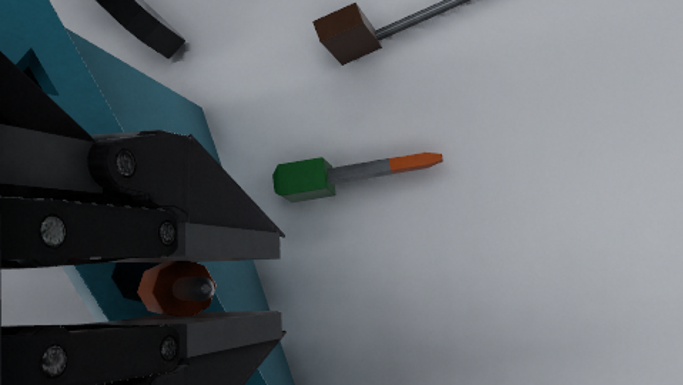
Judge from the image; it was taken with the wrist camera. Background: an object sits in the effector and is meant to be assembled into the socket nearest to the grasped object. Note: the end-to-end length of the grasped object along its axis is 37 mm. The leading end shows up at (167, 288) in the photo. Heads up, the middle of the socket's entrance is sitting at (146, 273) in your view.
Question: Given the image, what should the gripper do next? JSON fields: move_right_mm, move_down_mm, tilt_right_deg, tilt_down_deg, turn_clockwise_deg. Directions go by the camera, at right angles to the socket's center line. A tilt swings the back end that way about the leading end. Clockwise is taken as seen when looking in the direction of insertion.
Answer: {"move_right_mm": -2.1, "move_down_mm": -3.8, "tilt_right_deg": 0, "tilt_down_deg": 0, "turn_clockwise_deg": 0}
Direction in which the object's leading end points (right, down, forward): [-0.61, 0.05, 0.79]

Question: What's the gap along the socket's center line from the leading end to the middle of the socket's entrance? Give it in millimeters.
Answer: Hard to tell from nearly end-on: probably 6 to 27 mm. A side view would settle it.
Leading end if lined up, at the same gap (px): (158, 272)
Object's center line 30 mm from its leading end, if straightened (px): (197, 288)
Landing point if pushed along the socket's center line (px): (154, 288)
